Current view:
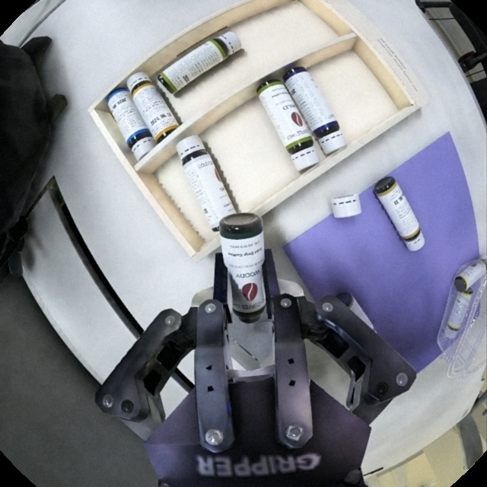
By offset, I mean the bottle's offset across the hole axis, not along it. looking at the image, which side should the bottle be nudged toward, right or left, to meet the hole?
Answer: right
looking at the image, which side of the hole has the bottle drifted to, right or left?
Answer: left
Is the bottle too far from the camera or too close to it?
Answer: Too close to the camera, by 6.3 mm.
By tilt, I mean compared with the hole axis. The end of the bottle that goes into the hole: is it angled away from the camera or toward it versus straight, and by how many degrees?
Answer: Toward the camera, 3°
